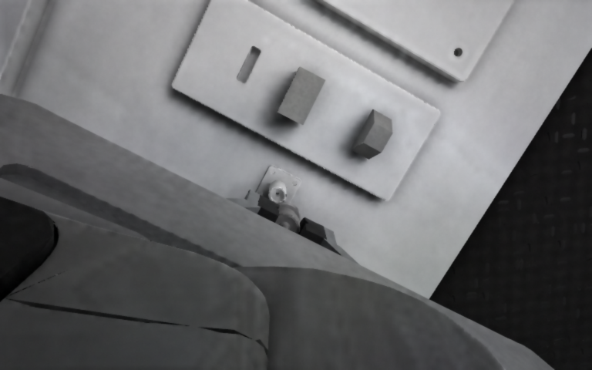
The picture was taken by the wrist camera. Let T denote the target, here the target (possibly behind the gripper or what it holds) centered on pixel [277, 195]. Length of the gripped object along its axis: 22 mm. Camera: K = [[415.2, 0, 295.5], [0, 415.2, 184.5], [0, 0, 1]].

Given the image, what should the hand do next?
Swing the gripped object's rear end 4° toward the viewer, pivoting on its leading end. Shift the gripped object 3 mm to the left and 10 mm toward the viewer. Then guide it straight on.
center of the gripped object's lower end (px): (284, 216)
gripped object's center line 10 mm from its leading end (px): (284, 224)
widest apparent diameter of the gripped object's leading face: 32 px
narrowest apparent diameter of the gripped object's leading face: 30 px
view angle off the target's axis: 14°
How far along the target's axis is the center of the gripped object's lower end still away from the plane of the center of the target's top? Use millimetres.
Hard to tell from nearly end-on: roughly 0 to 18 mm. A look from the side would settle it.
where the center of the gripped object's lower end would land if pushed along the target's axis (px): (284, 215)
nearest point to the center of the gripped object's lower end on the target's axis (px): (277, 196)
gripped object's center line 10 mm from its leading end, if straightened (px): (284, 223)
